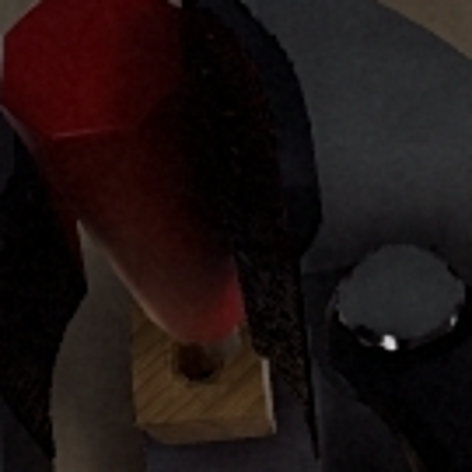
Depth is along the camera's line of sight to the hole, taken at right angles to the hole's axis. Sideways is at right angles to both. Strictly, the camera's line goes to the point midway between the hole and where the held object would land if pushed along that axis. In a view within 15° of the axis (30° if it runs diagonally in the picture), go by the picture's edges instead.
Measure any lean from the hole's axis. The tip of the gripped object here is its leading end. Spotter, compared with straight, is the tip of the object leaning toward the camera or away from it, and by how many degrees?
Away from the camera, 3°

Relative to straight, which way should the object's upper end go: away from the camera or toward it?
Its upper end should go away from the camera.

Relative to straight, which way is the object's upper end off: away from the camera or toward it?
Its upper end is off toward the camera.

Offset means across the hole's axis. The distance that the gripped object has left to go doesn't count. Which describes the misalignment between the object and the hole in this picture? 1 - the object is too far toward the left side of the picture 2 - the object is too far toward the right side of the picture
2

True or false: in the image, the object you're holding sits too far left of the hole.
False
